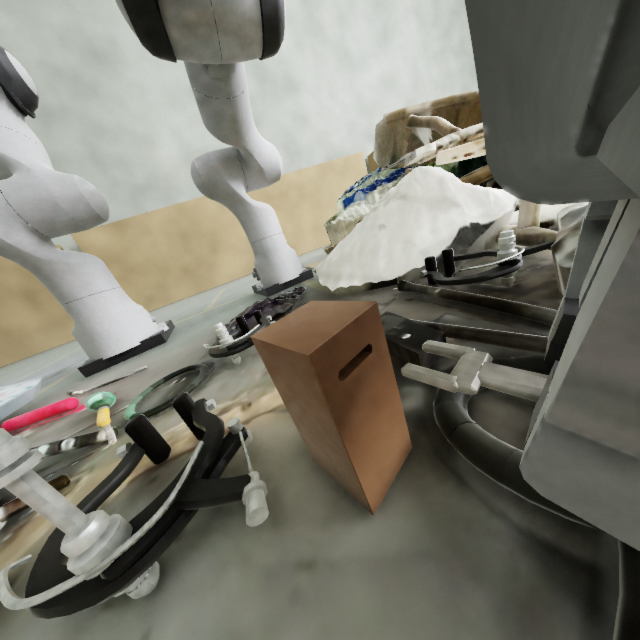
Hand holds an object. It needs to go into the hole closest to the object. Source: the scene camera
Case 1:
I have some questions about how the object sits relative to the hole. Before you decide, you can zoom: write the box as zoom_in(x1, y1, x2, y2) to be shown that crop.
zoom_in(320, 240, 600, 520)
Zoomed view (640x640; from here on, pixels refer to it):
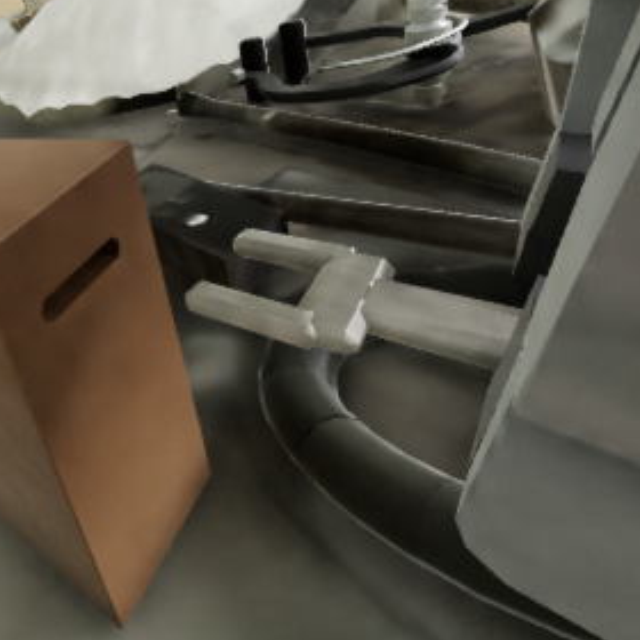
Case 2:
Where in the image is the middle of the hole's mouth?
[83, 277]
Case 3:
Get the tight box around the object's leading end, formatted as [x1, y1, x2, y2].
[180, 228, 243, 308]
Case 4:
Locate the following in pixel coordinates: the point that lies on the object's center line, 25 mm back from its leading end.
[440, 321]
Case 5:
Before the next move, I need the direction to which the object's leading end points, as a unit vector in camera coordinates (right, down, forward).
[-0.66, -0.12, 0.74]
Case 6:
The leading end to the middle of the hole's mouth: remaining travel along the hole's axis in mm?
18 mm
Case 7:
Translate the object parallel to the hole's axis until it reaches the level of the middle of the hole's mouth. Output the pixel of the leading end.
[114, 245]
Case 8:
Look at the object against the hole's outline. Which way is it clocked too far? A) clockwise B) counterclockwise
A
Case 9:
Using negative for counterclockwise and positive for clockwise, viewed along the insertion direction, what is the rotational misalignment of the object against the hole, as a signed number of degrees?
+3°
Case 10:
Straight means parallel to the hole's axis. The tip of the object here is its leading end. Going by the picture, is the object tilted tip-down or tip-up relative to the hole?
tip-up
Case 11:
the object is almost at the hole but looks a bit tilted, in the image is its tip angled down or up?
its tip is angled up.
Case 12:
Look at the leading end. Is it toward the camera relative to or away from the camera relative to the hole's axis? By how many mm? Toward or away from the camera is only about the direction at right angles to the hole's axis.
Away, 7 mm
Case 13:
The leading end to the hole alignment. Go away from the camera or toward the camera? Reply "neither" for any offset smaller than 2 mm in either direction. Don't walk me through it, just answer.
Toward
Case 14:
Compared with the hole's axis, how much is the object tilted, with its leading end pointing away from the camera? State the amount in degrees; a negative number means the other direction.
-2
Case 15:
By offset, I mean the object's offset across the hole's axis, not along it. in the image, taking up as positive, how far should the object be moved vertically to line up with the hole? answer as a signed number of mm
-7 mm
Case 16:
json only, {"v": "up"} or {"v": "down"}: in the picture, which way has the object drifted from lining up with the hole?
{"v": "up"}
